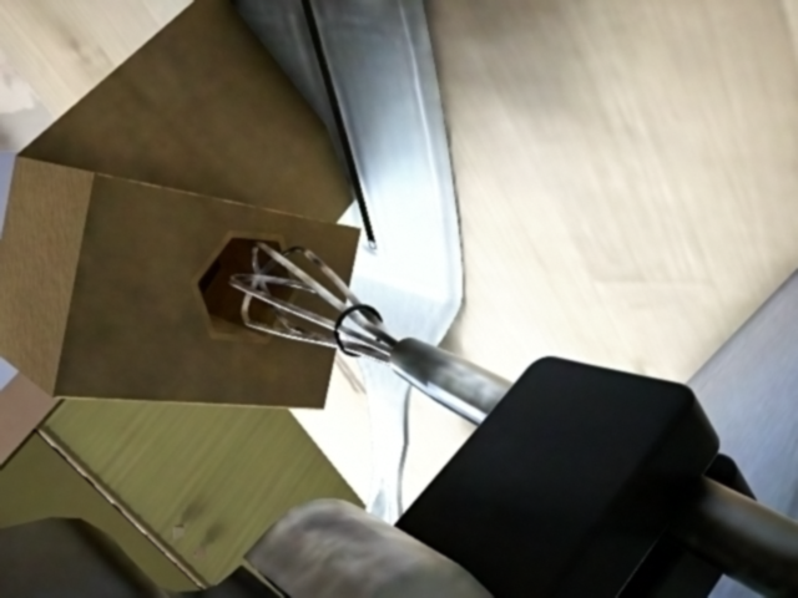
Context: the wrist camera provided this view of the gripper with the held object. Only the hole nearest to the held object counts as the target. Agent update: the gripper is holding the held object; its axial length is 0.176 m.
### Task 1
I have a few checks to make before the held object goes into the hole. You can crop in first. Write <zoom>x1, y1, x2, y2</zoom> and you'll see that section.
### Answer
<zoom>180, 50, 570, 440</zoom>
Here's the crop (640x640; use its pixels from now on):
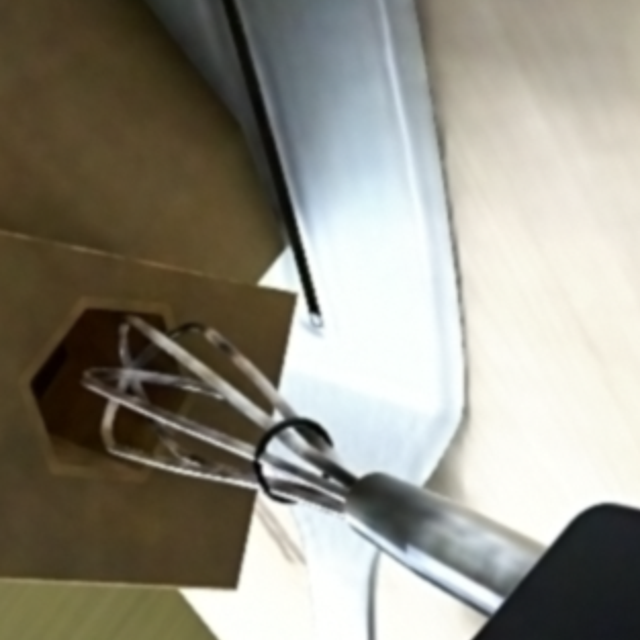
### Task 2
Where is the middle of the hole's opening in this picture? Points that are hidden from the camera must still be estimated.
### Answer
(112,391)
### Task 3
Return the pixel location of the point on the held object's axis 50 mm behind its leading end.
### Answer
(301,466)
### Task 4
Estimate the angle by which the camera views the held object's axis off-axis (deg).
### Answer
22°
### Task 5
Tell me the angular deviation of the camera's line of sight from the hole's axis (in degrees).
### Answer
31°
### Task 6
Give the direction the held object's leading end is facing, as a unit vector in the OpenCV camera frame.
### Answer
[-0.47, -0.20, 0.86]
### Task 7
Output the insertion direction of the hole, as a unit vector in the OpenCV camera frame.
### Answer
[-0.62, -0.18, 0.76]
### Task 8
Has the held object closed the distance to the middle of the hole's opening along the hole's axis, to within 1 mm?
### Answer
Yes
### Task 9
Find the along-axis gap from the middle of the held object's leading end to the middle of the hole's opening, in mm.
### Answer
0.6 mm
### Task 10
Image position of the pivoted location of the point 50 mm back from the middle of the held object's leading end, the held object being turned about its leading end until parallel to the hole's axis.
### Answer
(382,456)
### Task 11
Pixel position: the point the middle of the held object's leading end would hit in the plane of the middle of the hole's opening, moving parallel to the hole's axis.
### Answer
(124,372)
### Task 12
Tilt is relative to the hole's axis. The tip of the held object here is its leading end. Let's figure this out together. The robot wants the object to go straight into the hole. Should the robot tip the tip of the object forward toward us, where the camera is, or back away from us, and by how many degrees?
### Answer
Forward toward us, 10 degrees.
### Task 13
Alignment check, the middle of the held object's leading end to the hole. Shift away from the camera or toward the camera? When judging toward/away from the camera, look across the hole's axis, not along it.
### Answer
Toward
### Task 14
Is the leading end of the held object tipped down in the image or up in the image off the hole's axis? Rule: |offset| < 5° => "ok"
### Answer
ok
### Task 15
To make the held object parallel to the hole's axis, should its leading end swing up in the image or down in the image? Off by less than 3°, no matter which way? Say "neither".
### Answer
Down
